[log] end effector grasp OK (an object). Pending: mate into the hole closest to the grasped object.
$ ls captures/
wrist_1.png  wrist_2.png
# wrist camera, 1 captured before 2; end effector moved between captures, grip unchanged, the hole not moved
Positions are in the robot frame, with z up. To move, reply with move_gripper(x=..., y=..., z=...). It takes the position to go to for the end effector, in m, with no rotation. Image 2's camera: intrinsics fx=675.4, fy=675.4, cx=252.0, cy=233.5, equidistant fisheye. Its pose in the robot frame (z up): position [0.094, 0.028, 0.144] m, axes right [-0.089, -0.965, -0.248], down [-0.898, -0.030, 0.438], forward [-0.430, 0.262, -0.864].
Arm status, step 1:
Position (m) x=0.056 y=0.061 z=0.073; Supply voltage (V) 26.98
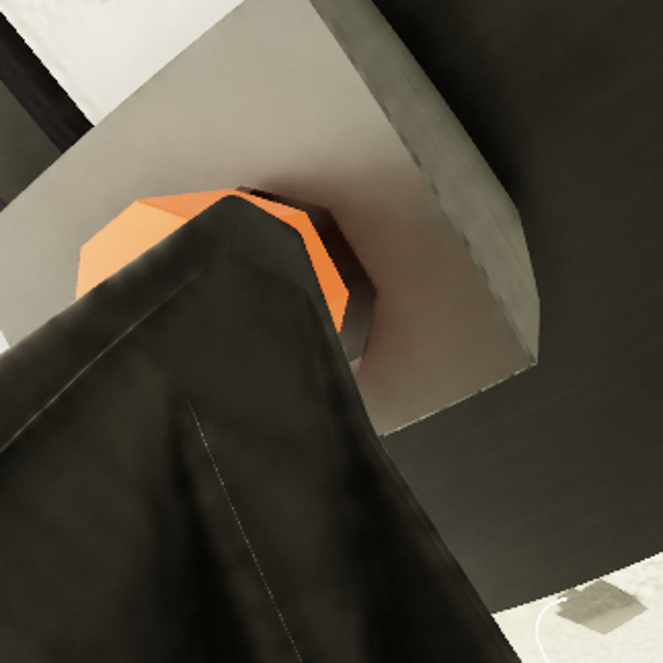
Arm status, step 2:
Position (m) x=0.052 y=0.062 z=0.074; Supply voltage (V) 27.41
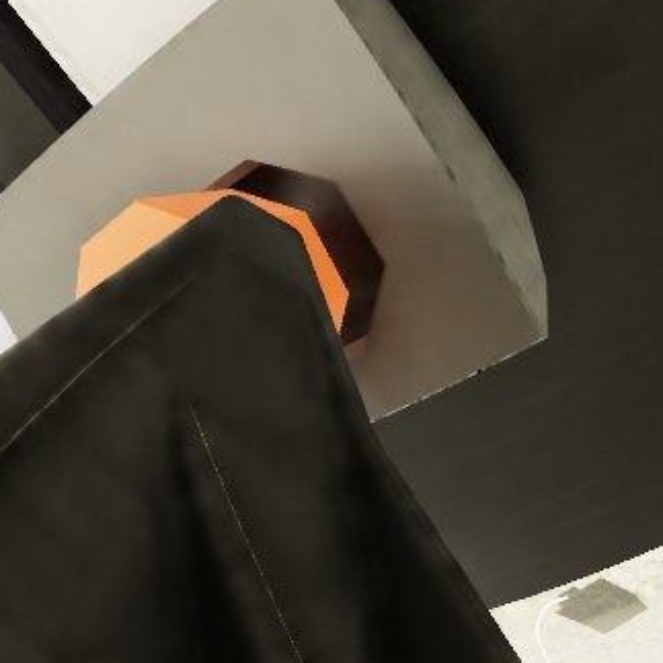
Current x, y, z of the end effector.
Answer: x=0.052 y=0.062 z=0.074
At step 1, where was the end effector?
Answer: x=0.056 y=0.061 z=0.073
